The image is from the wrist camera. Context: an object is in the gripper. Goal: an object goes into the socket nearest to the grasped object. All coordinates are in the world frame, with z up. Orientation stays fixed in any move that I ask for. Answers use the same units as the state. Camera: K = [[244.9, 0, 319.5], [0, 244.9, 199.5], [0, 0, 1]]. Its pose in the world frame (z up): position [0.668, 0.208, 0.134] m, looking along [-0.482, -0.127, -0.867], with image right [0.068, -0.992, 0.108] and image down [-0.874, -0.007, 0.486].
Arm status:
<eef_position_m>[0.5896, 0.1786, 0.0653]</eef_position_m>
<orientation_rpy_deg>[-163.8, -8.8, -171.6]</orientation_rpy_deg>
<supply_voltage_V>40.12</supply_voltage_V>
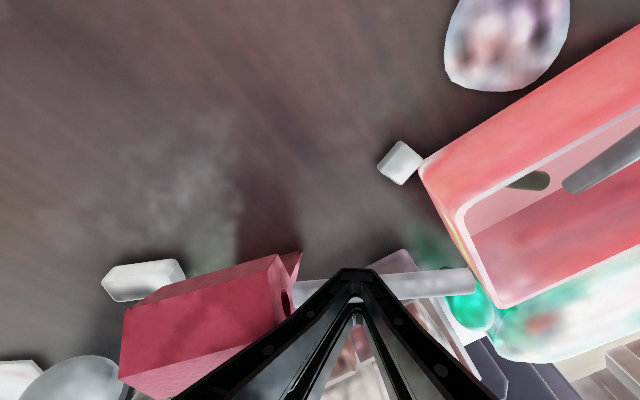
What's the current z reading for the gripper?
0.0653
